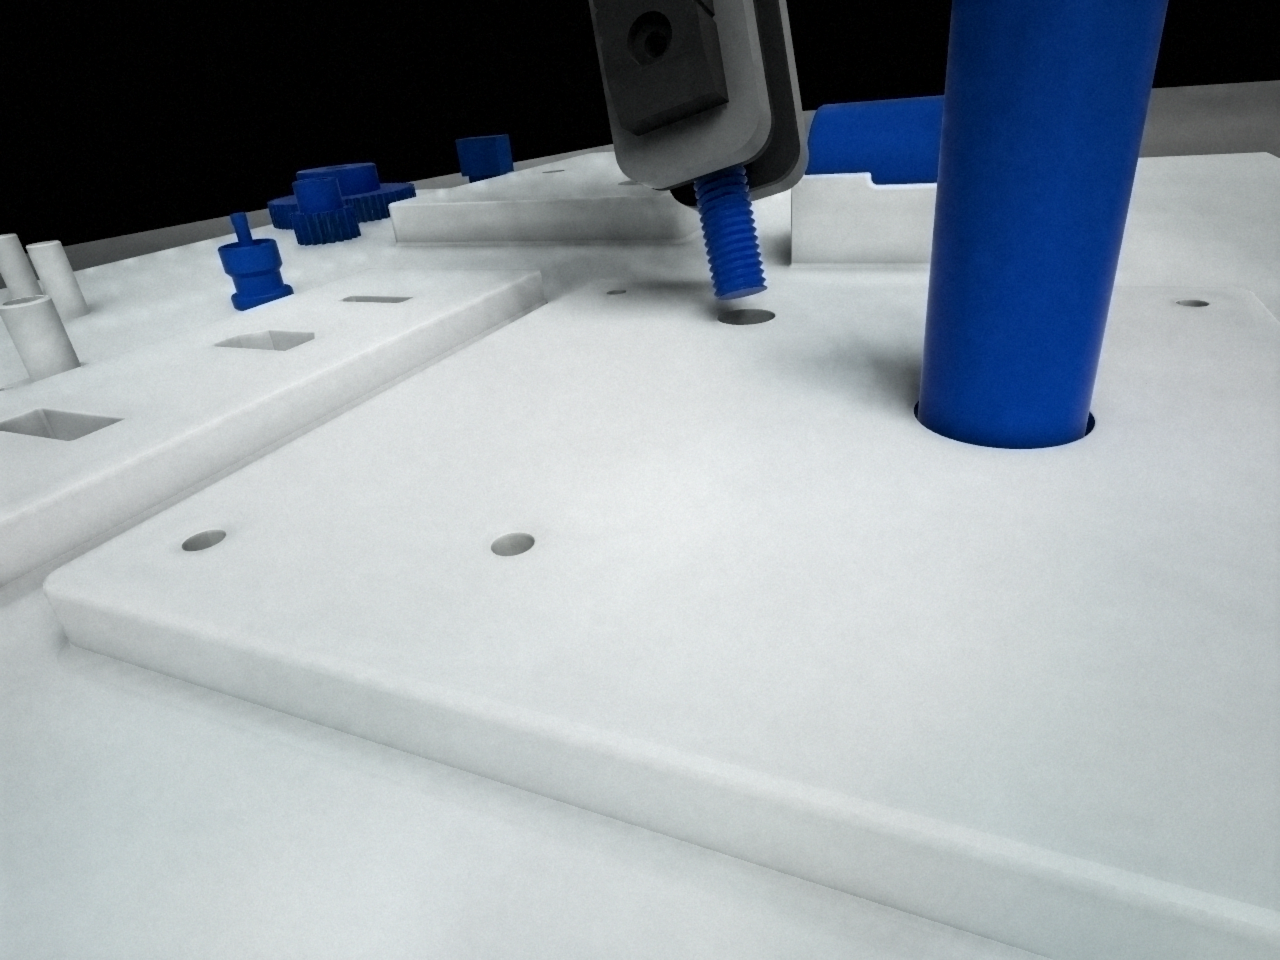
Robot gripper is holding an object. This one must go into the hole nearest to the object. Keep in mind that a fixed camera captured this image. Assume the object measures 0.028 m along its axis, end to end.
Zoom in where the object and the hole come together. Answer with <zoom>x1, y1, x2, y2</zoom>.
<zoom>600, 110, 850, 360</zoom>
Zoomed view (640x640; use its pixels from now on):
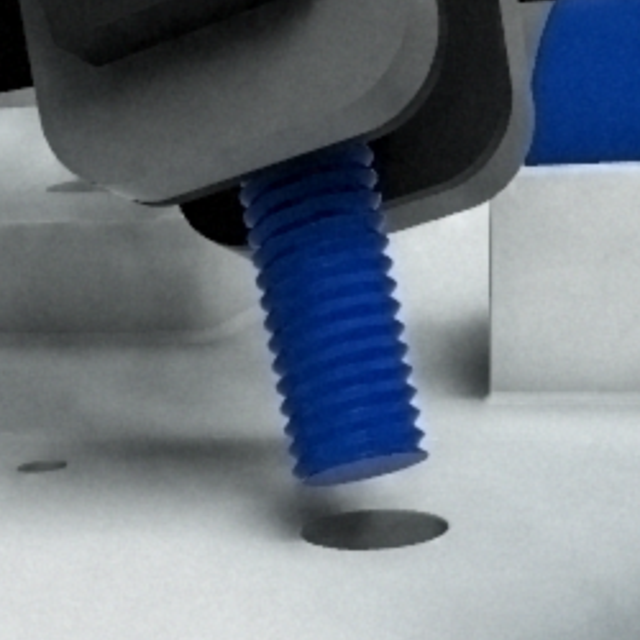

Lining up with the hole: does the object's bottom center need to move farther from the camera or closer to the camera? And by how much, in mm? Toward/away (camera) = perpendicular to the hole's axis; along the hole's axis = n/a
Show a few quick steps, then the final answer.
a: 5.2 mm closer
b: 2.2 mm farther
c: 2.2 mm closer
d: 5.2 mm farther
Bottom at x=361, y=470, hole at x=374, y=527
Gap along the axis ≈ 4.1 mm
Pushed straight in, it lands at x=363, y=538
Its miss has a component of 9.9 px closer to the camera
Scale that way ≈ 4.56 px/mm
Offset = 9.9 / 4.56 = 2.2 mm
Final answer: b

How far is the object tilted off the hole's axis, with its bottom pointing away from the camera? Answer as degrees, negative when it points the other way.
-23

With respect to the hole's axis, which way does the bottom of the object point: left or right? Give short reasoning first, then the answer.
Bottom at x=361, y=470
10 mm back along its center line: x=330, y=304
If it were straight, that would be at x=356, y=298
The difference has a component of 26.7 px left
At about 17.17 px/mm, that's 26.7 / 17.17 = 1.6 mm
Its top leans asin(1.6 / 10) = 9° that way, so its bottom points right
Final answer: Right
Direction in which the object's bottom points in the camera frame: [0.19, 0.98, 0.05]
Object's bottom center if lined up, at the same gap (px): x=372, y=461
